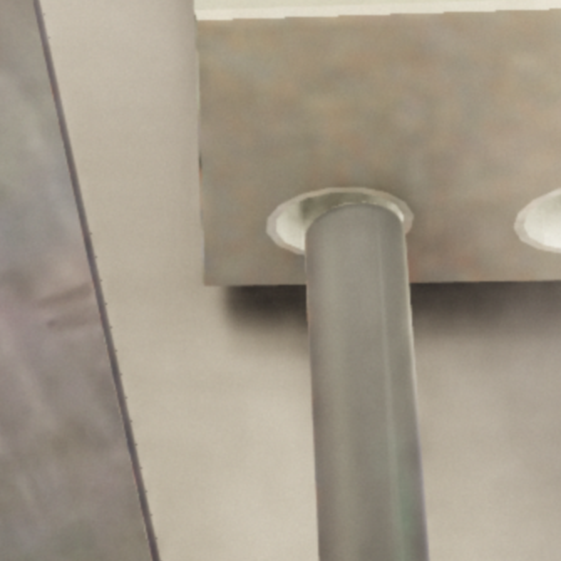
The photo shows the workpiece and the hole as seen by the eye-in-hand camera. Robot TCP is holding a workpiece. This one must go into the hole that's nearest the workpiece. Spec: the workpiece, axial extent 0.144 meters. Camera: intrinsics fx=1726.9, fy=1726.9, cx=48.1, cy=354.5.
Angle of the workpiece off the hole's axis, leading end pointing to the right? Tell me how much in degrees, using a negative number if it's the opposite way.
-1

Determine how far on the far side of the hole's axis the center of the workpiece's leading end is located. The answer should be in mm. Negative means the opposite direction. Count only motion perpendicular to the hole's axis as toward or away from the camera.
-1.7

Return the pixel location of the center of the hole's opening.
(339, 223)

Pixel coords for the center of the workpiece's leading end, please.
(354, 219)

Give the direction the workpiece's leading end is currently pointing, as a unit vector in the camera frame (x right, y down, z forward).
[0.02, -0.89, 0.45]

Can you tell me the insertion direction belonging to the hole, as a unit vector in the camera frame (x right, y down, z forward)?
[0.03, -0.90, 0.43]

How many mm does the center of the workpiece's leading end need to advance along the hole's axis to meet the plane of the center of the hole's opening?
0.6 mm

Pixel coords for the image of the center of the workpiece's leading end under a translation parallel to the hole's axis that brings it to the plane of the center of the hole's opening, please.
(354, 215)
